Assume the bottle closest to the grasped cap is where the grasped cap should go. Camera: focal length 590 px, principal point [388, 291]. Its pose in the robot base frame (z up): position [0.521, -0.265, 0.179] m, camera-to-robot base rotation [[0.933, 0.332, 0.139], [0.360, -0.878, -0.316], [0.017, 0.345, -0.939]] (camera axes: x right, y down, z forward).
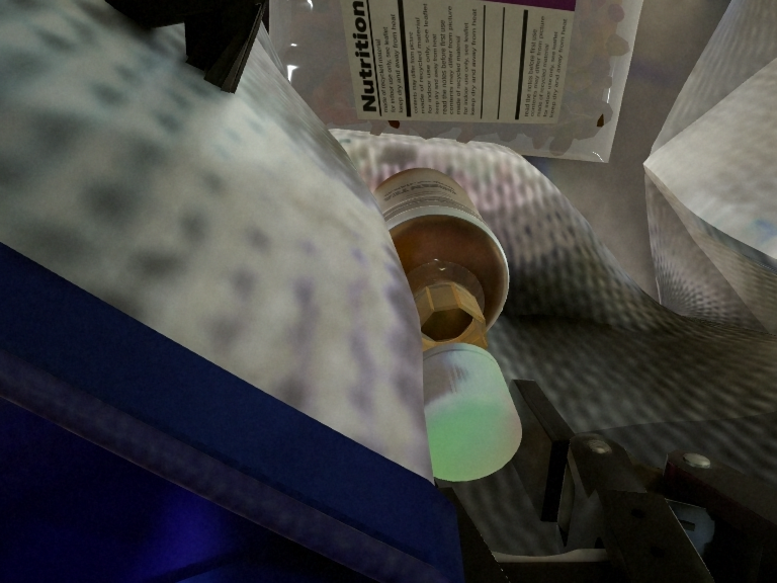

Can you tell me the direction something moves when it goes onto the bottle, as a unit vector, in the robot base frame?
[0.00, 0.00, -1.00]
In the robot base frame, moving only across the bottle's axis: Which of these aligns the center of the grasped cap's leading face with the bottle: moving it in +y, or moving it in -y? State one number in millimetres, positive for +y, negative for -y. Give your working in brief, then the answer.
Move right ≈ 3.6 mm, along [0.81, 0.59, 0.00]
Move away from the camera ≈ -3.0 mm, along [0.59, -0.81, 0.00]
y: 3.6 × 0.59 + -3.0 × -0.81 = 4.6 mm
Answer: 4.6
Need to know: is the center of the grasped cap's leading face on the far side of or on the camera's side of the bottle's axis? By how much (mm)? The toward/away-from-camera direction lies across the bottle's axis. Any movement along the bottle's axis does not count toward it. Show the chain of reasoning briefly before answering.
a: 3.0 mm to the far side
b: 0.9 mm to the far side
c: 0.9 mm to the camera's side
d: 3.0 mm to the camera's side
Leading end at [450, 383], bottle at [450, 339]
Gap along the axis ≈ 23.2 mm
Pushed straight on, it lands at [442, 349]
Its miss has a component of 8.1 px away from the camera
Scale that way ≈ 2.72 px/mm
Offset = 8.1 / 2.72 = 3.0 mm
Answer: a
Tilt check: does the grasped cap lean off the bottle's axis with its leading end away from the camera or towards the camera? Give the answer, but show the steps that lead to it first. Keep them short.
If it were straight, the grasped cap would be seen about 30° from end-on
It's seen about 42° from end-on
Its back end leans 42 - 30 = 12° away from the camera, so its leading end points towards the camera
Answer: Towards
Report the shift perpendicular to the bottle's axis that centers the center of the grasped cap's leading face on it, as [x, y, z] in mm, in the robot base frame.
[1.1, 4.5, 0.0]
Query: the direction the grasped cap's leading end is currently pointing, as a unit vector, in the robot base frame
[-0.10, 0.18, -0.98]
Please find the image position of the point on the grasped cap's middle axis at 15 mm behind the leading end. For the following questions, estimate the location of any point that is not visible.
[457, 419]
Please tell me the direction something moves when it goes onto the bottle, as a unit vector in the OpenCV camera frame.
[-0.02, -0.34, 0.94]
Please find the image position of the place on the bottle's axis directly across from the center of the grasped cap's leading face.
[459, 372]
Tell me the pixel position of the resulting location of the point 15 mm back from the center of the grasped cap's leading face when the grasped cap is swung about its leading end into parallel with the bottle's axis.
[456, 411]
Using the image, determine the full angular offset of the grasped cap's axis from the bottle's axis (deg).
12
